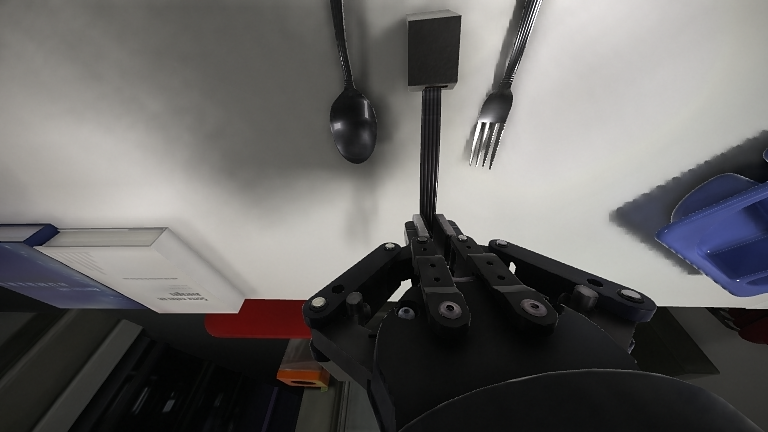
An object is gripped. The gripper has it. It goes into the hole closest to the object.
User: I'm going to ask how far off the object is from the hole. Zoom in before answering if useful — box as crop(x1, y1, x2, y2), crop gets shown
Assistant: crop(390, 60, 490, 160)
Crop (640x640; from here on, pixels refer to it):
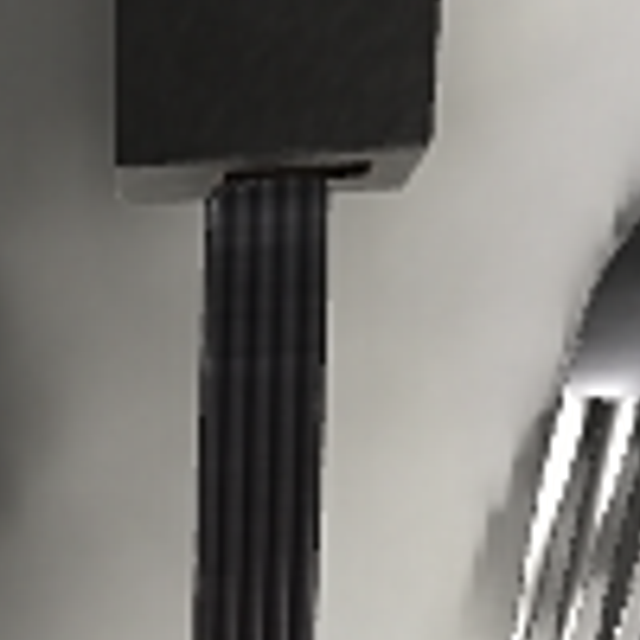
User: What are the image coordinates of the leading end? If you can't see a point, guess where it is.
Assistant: (267, 184)
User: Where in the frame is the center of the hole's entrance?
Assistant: (296, 174)
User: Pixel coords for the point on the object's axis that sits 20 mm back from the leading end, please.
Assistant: (260, 403)
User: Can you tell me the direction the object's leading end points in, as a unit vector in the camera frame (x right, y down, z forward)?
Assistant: [-0.02, -0.96, -0.29]
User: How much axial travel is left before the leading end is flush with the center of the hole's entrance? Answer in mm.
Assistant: 1.3 mm
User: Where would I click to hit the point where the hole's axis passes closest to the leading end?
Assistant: (296, 188)
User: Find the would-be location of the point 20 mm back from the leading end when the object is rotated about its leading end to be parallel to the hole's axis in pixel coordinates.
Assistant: (260, 403)
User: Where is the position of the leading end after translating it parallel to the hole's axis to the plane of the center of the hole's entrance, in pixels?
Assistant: (268, 169)
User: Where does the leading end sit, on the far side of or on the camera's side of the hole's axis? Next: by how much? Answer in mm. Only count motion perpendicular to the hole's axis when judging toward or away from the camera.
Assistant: Can't tell exactly from this view: probably between 8.0 mm to the camera's side and 4.0 mm to the far side. A closer look or another angle would help.
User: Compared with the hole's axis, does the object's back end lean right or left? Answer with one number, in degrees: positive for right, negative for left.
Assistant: -0.2
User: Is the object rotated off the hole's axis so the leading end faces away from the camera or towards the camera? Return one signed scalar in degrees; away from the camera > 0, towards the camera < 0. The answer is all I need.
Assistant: +0.4
